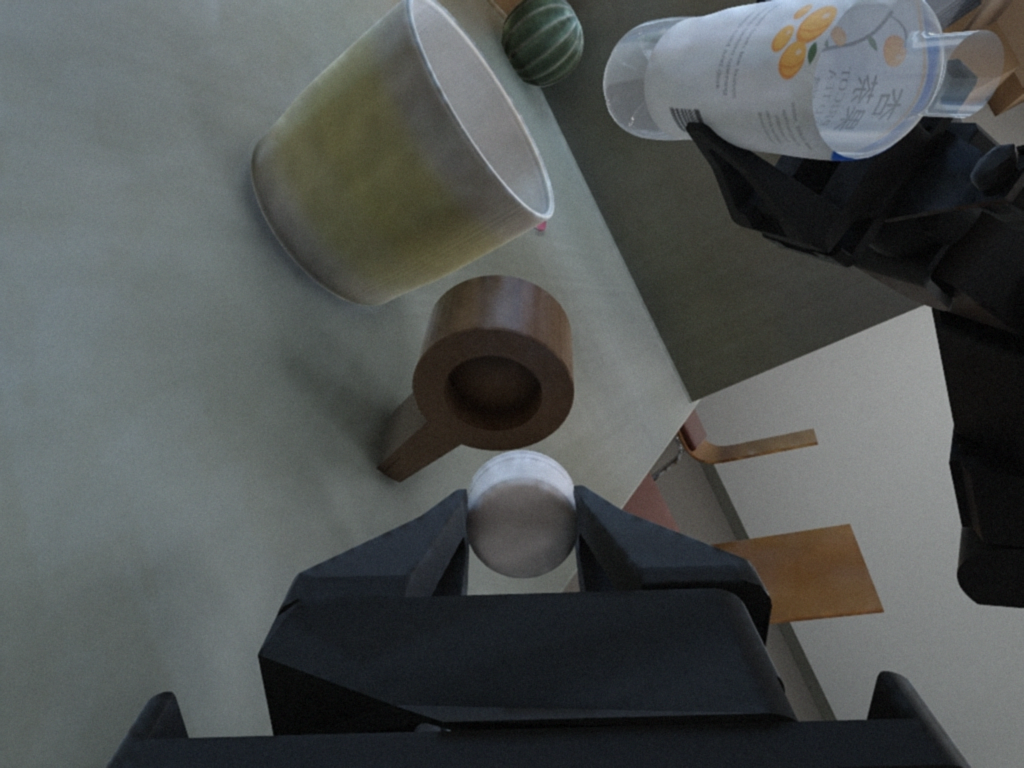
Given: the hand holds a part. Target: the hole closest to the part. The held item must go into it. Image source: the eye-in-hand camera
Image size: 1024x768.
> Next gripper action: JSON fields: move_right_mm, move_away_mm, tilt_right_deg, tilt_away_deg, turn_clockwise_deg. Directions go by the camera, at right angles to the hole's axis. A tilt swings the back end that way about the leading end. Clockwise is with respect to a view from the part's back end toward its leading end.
{"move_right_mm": -11.3, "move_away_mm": -7.2, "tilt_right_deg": -1, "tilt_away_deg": 26, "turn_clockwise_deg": 0}
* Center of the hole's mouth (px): [492, 395]
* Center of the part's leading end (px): [521, 501]
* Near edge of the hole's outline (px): [494, 355]
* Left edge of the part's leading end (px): [466, 497]
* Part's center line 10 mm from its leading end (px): [522, 517]
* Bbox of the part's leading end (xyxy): [467, 450, 576, 550]
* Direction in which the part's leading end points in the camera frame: [0.00, -0.24, 0.97]
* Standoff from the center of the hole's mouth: 37.2 mm
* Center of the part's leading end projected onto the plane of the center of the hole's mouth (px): [525, 414]
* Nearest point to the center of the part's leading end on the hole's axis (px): [483, 481]
